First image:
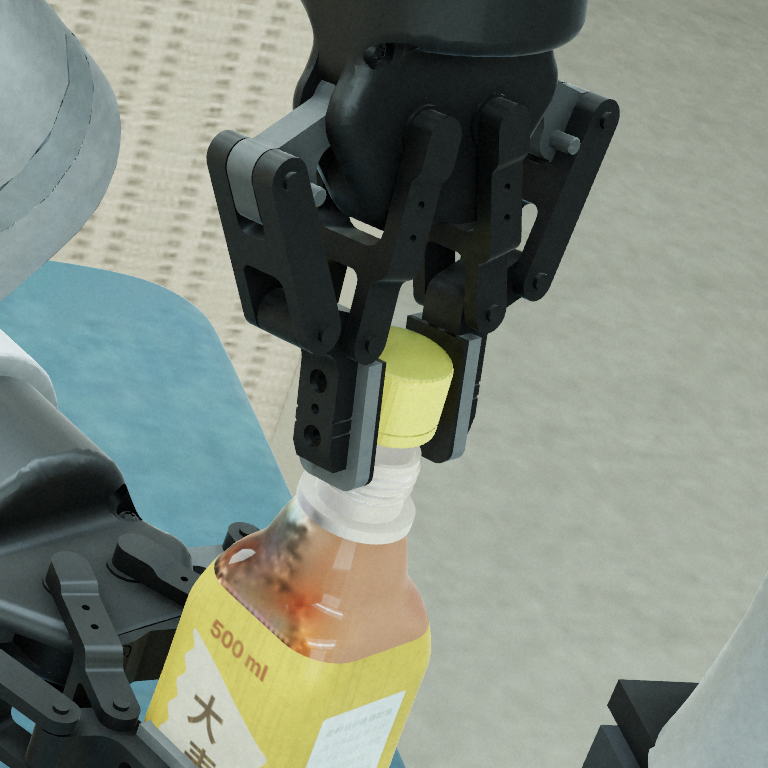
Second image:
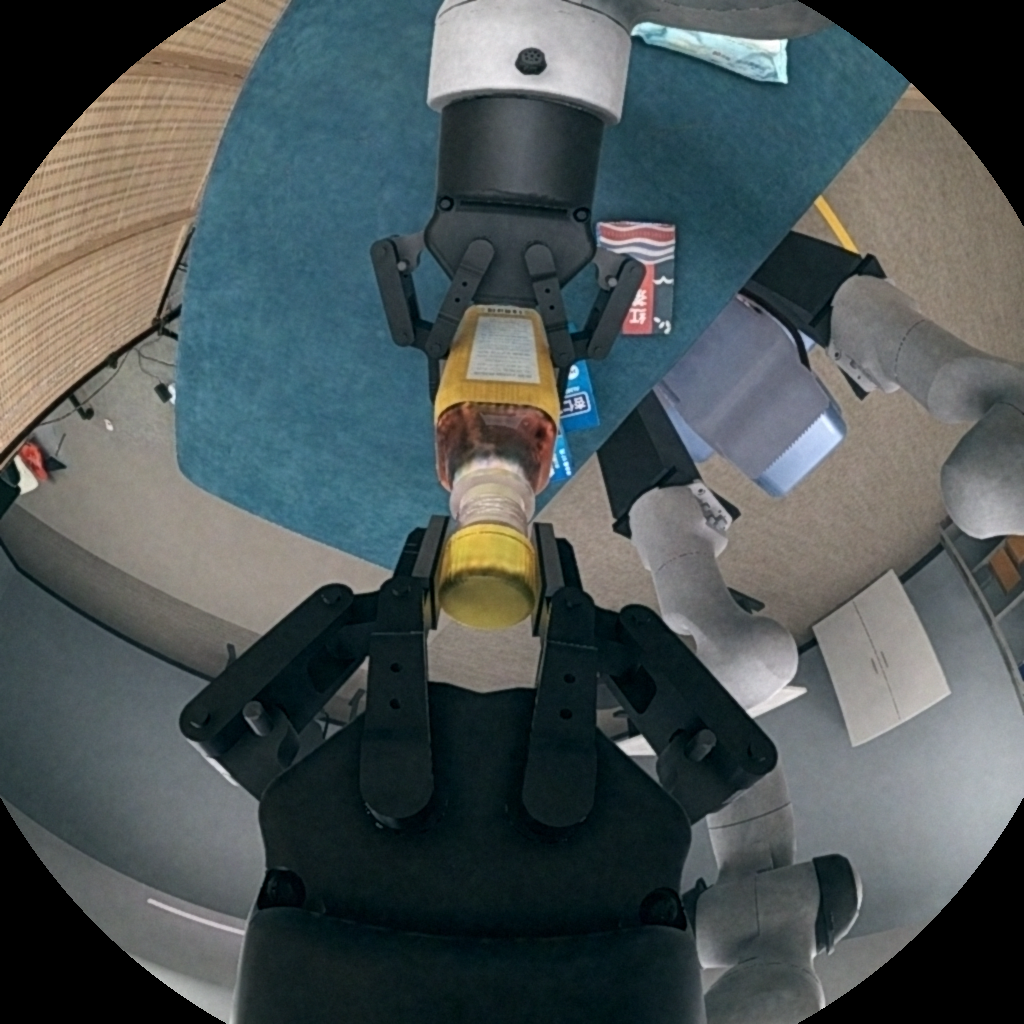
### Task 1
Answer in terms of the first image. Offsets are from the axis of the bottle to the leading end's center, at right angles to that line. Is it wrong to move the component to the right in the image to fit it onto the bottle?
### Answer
No
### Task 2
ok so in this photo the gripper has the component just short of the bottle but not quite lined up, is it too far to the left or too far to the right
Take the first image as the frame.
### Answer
too far to the left
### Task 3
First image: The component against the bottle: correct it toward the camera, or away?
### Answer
toward the camera
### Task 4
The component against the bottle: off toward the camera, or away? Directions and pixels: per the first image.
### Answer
away
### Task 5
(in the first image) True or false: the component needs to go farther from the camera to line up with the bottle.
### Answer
False
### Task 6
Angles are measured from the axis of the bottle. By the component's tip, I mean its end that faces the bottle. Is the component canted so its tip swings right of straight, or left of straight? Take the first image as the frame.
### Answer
Right
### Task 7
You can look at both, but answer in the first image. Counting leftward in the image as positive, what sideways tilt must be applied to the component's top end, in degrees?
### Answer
-2°
